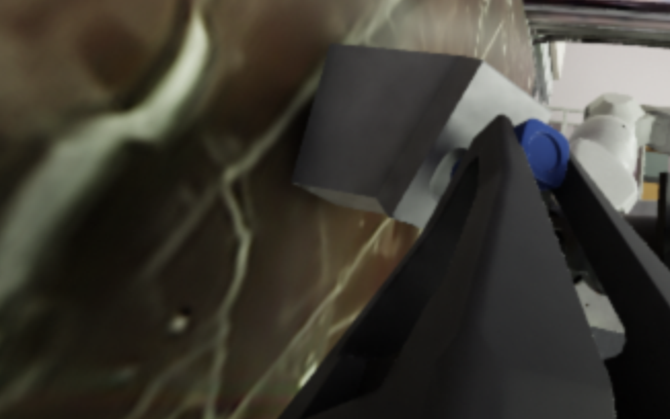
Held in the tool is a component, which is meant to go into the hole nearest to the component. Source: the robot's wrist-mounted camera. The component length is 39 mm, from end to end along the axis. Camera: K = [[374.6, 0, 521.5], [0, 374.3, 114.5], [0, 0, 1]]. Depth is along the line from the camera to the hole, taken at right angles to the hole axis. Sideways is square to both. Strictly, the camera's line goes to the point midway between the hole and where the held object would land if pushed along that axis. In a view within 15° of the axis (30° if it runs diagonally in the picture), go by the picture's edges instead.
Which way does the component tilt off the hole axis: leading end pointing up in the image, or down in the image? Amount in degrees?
down, 25°
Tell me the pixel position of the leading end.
(471, 178)
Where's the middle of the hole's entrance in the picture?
(461, 179)
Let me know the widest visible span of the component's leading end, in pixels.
48 px
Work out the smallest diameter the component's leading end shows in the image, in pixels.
42 px
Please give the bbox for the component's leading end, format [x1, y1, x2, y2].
[449, 155, 491, 202]
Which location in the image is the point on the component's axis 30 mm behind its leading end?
(524, 159)
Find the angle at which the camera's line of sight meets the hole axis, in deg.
34°
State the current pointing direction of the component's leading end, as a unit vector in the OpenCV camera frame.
[-0.58, 0.30, 0.75]
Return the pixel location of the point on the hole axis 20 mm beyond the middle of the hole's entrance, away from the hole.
(489, 202)
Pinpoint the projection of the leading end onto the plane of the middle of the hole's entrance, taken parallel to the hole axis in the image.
(462, 171)
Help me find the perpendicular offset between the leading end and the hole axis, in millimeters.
2.9 mm
